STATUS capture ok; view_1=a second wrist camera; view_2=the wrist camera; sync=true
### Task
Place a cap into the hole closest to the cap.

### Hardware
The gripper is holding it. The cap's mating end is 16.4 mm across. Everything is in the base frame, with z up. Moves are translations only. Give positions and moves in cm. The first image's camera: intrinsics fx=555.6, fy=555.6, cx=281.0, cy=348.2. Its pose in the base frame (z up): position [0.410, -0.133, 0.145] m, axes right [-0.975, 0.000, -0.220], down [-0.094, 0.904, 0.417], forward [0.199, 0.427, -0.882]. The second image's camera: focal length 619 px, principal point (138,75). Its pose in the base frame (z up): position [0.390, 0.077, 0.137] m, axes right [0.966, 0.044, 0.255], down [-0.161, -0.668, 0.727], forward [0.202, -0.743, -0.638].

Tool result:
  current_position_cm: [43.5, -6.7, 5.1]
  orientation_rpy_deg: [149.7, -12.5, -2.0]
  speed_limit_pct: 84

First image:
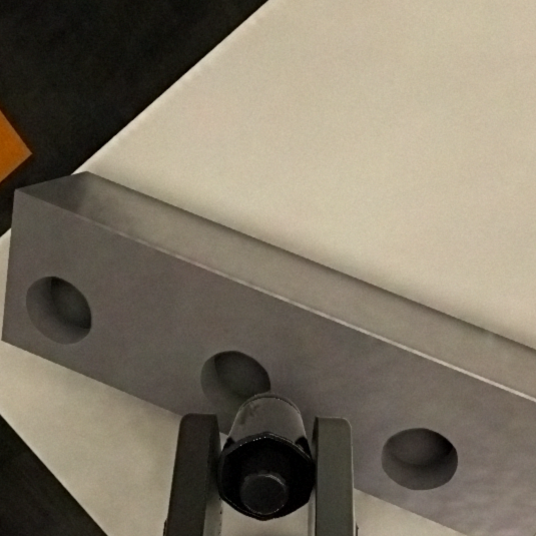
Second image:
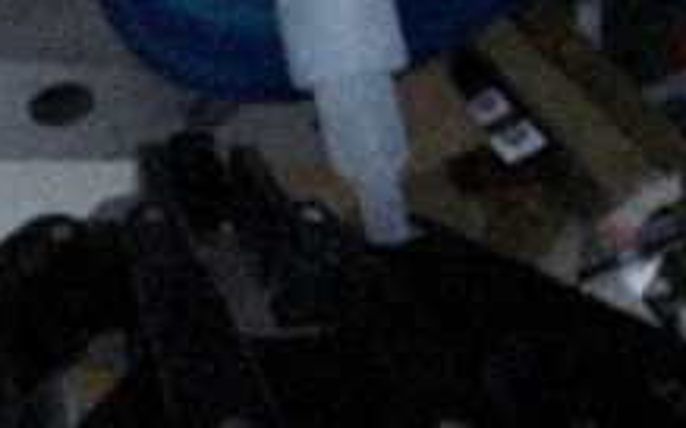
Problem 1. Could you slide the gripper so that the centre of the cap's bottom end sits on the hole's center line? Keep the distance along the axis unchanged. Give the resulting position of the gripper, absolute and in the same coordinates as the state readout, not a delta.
[44.6, -6.9, 5.1]
